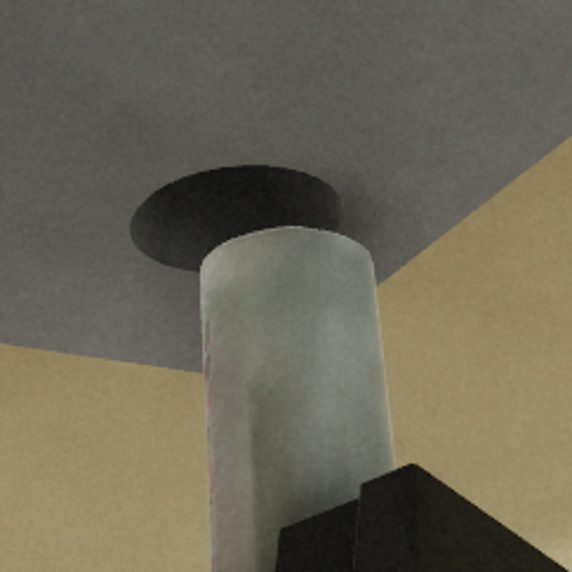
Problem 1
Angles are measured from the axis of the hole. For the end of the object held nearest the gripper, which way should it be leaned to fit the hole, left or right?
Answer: right
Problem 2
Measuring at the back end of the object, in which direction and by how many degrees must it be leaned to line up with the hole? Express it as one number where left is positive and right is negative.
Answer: -3°
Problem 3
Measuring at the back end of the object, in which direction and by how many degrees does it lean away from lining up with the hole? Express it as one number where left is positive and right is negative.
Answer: +3°
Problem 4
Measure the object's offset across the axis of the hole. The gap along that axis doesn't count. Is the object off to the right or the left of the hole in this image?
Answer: The right
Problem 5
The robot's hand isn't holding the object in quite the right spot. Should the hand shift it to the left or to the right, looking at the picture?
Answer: It should shift it to the left.
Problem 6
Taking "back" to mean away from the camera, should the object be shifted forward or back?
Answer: forward
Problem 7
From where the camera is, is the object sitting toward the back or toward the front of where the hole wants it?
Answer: back
